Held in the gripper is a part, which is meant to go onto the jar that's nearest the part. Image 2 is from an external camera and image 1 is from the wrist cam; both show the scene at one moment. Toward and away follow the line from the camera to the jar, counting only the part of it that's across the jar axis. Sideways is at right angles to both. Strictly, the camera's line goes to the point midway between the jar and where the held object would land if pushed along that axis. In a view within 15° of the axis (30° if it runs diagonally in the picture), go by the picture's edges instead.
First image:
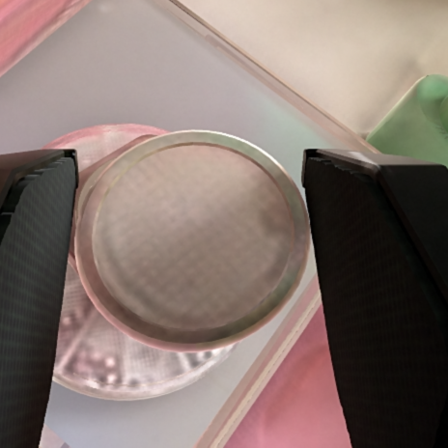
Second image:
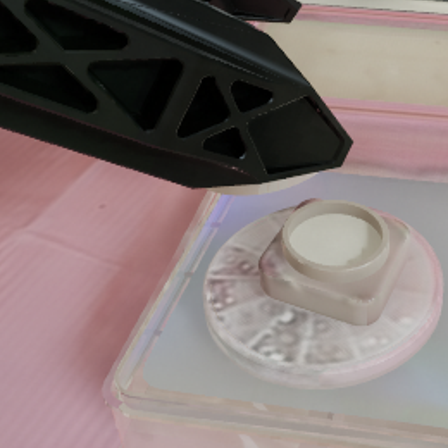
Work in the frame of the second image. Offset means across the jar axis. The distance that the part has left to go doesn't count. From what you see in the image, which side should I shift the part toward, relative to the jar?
The right
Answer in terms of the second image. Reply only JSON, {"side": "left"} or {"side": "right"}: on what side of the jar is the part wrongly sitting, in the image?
{"side": "left"}
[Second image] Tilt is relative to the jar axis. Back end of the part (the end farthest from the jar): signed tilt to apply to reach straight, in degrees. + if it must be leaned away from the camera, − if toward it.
-7°
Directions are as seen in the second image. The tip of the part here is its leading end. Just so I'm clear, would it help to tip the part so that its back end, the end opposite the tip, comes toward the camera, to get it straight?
Yes
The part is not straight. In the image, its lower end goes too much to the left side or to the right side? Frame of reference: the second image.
right
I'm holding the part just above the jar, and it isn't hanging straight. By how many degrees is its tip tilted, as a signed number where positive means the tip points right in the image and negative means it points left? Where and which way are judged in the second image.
9°
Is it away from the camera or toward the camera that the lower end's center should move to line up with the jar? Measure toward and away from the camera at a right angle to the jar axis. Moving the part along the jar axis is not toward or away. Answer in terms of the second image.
away
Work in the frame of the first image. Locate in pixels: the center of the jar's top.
(146, 208)
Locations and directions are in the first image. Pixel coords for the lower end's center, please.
(193, 244)
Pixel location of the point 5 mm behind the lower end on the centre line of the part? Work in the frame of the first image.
(194, 235)
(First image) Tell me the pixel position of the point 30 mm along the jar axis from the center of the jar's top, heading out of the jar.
(175, 134)
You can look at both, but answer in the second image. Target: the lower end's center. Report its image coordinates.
(264, 155)
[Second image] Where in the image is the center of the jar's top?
(336, 232)
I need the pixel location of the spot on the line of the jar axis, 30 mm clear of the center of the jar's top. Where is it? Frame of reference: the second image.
(334, 128)
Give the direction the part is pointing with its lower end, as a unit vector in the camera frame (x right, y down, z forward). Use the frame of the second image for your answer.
[0.16, 0.87, 0.46]
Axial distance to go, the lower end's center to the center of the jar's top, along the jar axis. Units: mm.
30.5 mm
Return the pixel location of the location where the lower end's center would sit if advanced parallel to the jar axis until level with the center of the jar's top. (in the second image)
(272, 263)
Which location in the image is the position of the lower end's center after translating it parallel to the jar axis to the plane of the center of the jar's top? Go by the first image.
(158, 299)
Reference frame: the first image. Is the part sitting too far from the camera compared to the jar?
No
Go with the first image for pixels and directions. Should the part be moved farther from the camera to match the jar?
Yes
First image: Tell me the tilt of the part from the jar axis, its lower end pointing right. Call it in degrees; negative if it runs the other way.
7
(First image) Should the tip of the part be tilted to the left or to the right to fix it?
The tip should be tilted to the left.
